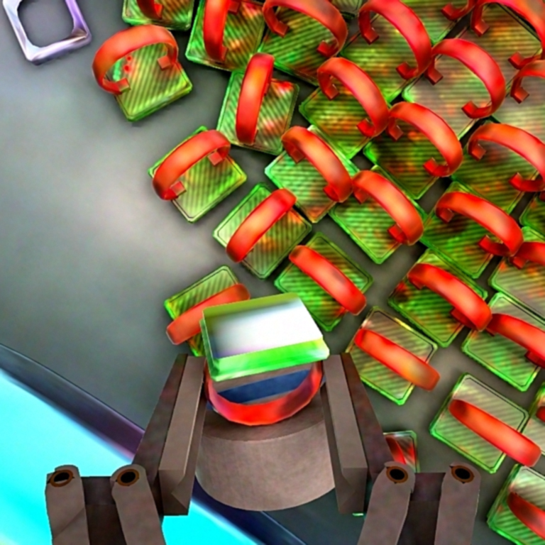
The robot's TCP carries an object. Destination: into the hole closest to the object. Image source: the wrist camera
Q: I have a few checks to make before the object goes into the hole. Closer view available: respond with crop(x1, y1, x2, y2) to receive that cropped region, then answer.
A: crop(180, 260, 430, 510)
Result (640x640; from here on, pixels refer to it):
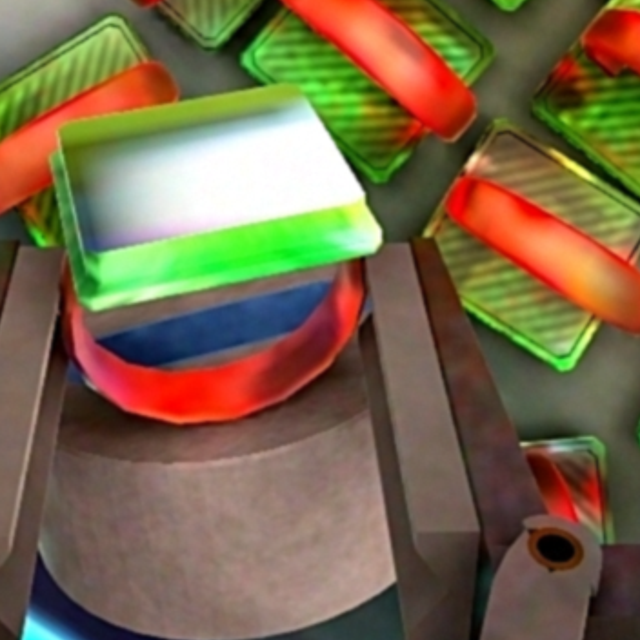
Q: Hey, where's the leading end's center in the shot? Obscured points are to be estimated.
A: [225, 400]
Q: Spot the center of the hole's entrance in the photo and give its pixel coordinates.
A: [218, 328]
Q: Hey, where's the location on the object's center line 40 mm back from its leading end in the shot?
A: [205, 202]
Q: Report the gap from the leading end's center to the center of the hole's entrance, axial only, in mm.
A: 1 mm
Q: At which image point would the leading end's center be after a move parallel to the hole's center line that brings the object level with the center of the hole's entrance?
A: [226, 406]
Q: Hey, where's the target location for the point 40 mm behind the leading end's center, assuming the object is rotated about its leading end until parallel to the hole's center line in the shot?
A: [189, 184]
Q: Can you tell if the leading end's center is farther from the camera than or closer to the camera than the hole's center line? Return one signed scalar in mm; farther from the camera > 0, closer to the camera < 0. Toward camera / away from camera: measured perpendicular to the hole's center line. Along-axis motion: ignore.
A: -26
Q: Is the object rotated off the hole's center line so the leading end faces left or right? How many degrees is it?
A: left, 3°
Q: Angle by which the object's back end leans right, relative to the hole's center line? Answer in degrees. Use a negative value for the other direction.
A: 3
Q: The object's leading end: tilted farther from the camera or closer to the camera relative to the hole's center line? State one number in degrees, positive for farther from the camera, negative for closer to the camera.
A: 9
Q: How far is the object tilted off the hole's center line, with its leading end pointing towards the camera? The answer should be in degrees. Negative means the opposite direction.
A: -9
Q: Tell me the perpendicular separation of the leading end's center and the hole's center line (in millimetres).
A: 26 mm
